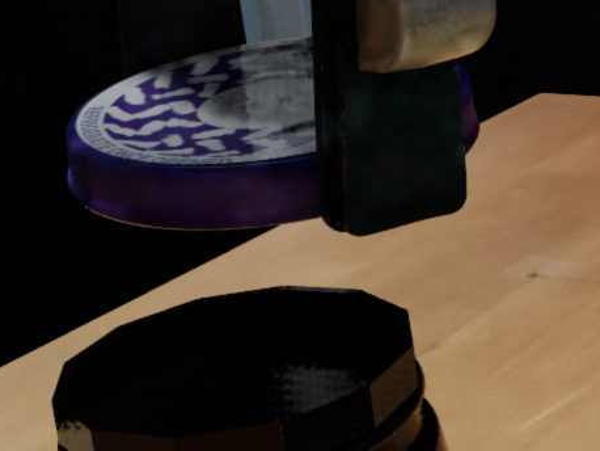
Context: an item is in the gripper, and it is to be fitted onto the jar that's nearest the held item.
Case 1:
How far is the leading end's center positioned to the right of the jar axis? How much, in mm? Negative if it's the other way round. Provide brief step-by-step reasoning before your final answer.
Leading end at (276, 149), jar at (235, 353)
Gap along the axis ≈ 33.8 mm
Pushed straight on, it lands at (304, 342)
Its miss has a component of 69.8 px right
Scale that way ≈ 6.05 px/mm
Offset = 69.8 / 6.05 = 11.5 mm
Answer: 11.5
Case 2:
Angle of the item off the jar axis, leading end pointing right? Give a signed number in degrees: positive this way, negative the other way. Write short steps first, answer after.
Leading end at (276, 149)
10 mm back along its center line: (268, 92)
If it were straight, that would be at (267, 91)
The difference has a component of 0.8 px right
At about 6.18 px/mm, that's 0.8 / 6.18 = 0.1 mm
Its top leans asin(0.1 / 10) = 1° that way, so its leading end points left
Answer: -1
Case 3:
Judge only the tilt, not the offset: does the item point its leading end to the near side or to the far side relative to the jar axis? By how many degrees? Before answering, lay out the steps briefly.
Leading end at (276, 149)
10 mm back along its center line: (268, 92)
If it were straight, that would be at (267, 91)
The difference has a component of 0.9 px to the near side
At about 1.46 px/mm, that's 0.9 / 1.46 = 0.6 mm
Its top leans asin(0.6 / 10) = 3° that way, so its leading end points to the far side
Answer: 3° to the far side
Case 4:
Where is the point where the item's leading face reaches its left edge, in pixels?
(68, 181)
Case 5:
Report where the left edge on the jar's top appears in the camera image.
(51, 387)
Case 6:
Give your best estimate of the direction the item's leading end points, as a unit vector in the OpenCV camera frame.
[0.09, 0.97, 0.23]
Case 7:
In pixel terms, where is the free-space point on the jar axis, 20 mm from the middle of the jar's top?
(218, 240)
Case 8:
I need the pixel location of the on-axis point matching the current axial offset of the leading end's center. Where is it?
(206, 160)
